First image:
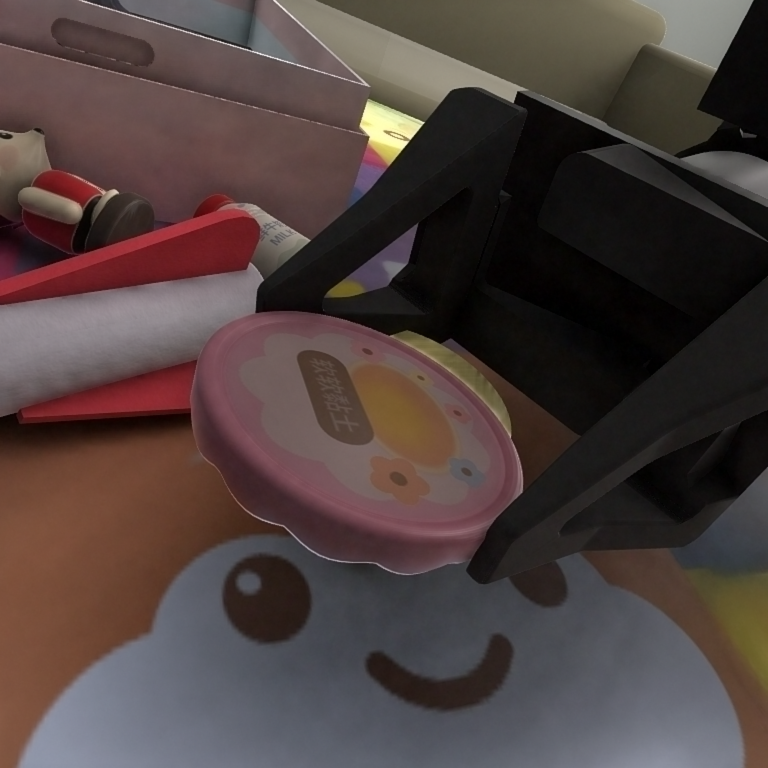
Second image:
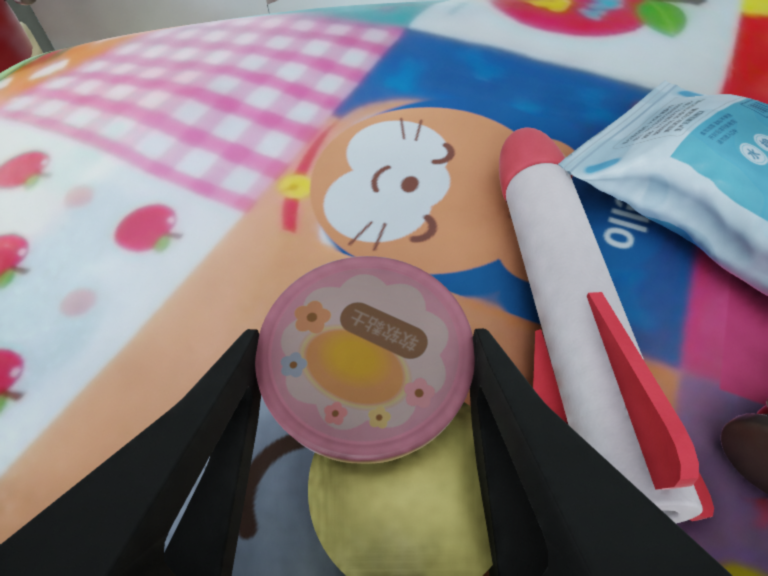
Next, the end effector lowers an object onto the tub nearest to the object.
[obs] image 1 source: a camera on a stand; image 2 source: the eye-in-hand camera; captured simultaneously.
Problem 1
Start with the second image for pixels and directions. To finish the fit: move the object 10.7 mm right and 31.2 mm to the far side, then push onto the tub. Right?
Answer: No. That move goes the wrong way. Tilt the object's back end 7 degrees to the far side, pivoting on its leading end. Shift the object 10.7 mm right and 31.2 mm to the near side. Then slide it straight on.
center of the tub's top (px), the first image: (407, 388)
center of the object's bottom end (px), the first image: (354, 439)
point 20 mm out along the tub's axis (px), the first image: (441, 317)
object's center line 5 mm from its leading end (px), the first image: (365, 418)
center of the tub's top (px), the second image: (411, 480)
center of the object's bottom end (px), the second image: (366, 357)
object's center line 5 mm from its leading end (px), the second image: (365, 350)
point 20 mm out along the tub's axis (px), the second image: (413, 452)
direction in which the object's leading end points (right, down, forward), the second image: [0.01, 0.51, 0.86]
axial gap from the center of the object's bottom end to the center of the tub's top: 7.4 mm
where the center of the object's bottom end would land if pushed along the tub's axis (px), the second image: (367, 370)
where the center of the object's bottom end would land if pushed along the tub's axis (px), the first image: (341, 468)
